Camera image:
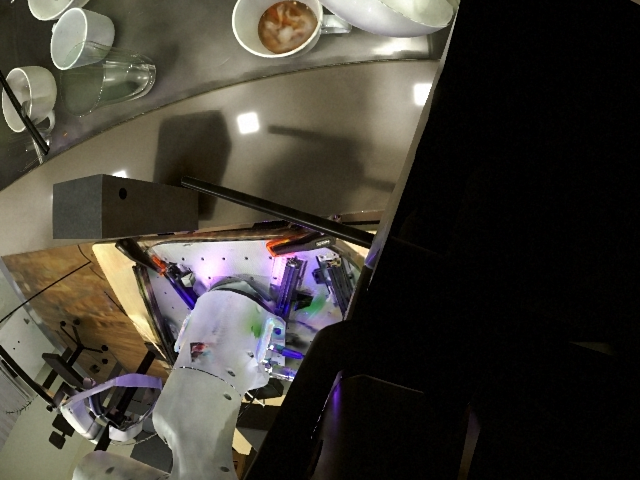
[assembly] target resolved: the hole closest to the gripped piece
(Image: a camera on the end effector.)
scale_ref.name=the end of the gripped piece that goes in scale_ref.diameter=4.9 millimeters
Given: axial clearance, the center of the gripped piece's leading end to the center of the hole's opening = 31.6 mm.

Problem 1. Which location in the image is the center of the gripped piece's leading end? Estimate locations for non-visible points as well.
[183, 180]
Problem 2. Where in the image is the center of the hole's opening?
[122, 193]
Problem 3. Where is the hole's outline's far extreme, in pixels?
[126, 193]
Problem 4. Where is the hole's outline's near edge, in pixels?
[118, 194]
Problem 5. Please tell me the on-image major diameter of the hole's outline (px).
12 px
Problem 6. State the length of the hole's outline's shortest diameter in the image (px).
8 px
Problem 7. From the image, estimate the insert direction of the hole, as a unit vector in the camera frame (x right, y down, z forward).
[-1.00, 0.00, 0.10]
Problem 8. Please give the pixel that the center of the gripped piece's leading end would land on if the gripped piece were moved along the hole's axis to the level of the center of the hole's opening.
[131, 186]
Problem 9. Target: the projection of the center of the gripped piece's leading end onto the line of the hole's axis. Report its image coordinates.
[175, 188]
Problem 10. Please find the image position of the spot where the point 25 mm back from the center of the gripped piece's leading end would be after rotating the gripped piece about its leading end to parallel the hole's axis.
[234, 176]
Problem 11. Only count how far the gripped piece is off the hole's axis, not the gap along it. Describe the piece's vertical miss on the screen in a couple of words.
Too far up
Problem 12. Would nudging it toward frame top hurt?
Yes
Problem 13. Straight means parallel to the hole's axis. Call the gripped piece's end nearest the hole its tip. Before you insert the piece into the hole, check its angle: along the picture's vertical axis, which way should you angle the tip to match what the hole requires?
Down
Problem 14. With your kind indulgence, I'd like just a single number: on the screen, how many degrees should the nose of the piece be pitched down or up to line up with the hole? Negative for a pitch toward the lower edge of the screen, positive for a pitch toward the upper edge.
-17.5°
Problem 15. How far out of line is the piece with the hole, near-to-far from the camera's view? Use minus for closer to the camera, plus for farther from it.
+6.8 mm
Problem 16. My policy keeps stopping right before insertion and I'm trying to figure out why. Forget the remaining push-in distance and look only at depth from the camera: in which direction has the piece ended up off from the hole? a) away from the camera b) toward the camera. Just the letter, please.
a
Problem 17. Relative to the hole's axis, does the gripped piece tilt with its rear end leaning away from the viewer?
no
